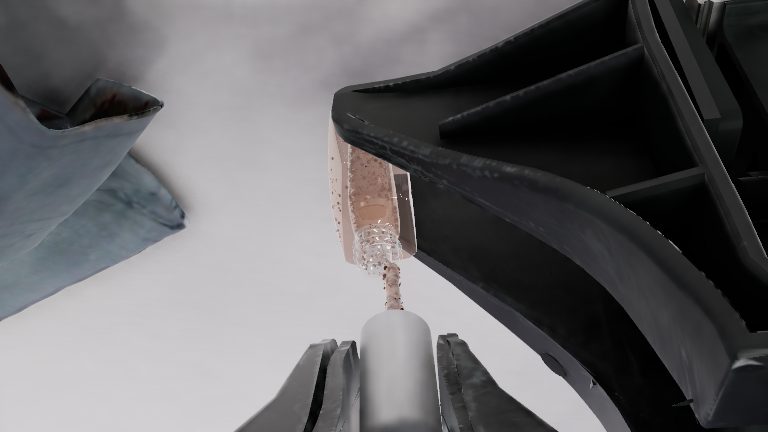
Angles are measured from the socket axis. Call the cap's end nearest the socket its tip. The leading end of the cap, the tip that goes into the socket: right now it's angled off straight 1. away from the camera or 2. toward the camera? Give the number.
1

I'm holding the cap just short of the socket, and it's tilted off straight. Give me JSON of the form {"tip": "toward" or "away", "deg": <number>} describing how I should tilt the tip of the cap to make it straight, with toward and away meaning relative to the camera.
{"tip": "toward", "deg": 15.3}

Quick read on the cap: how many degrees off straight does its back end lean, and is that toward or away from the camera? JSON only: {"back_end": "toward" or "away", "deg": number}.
{"back_end": "toward", "deg": 15.3}

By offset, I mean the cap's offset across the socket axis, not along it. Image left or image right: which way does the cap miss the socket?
Image right

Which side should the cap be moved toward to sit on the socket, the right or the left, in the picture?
left

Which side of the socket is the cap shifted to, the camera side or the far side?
The camera side, 2.6 mm.

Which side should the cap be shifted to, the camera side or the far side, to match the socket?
The far side, 2.6 mm.
